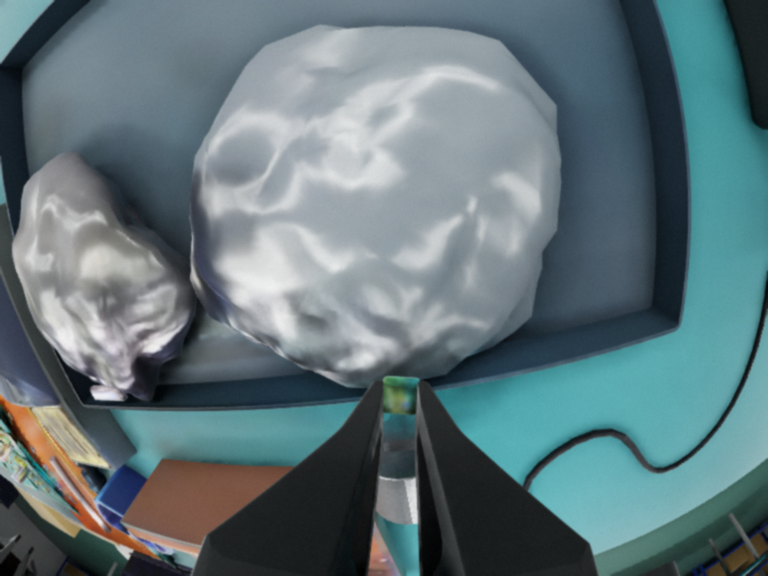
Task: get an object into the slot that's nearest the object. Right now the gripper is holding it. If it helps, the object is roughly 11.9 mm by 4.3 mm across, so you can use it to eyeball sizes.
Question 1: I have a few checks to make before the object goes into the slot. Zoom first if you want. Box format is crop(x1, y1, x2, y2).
crop(340, 370, 470, 500)
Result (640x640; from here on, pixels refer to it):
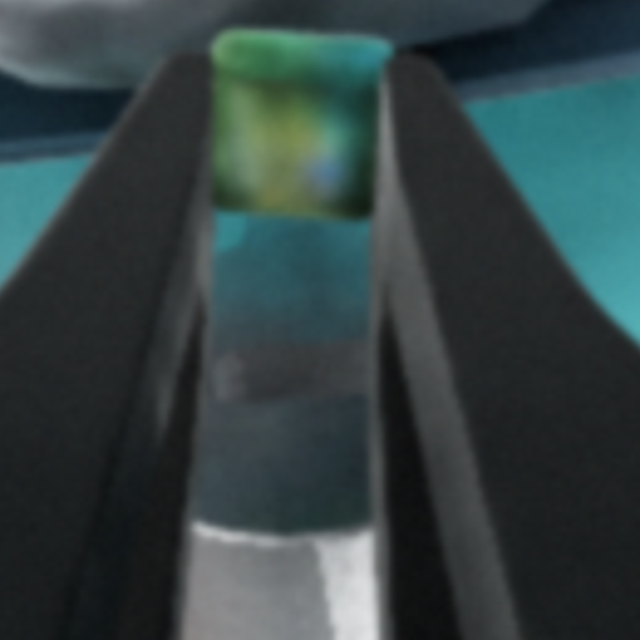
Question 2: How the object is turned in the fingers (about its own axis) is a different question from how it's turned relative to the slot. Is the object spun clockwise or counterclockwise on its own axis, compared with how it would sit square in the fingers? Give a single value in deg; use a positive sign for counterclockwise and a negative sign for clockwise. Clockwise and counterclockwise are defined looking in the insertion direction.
-1
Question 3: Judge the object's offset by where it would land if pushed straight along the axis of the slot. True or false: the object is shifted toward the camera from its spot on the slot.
True
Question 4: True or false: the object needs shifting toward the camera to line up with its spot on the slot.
False
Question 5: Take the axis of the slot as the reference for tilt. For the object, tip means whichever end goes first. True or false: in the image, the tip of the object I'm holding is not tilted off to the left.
False
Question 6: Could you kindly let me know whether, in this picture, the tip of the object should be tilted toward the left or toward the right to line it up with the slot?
The tip should be tilted toward the right.
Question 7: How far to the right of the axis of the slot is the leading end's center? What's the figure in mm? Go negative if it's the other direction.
1.3
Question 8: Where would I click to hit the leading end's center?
(291, 205)
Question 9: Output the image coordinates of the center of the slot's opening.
(301, 371)
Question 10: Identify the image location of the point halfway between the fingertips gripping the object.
(295, 121)
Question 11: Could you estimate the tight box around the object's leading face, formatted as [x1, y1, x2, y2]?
[202, 181, 380, 230]
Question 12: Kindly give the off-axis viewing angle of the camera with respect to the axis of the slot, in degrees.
44°
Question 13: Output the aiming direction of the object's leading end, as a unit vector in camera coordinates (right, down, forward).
[-0.04, 0.94, 0.34]
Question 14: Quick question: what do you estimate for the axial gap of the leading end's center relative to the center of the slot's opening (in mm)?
20.4 mm
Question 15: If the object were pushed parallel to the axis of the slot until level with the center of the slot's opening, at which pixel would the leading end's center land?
(325, 405)
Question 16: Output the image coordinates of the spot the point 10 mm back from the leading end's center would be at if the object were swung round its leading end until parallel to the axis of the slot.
(272, 89)
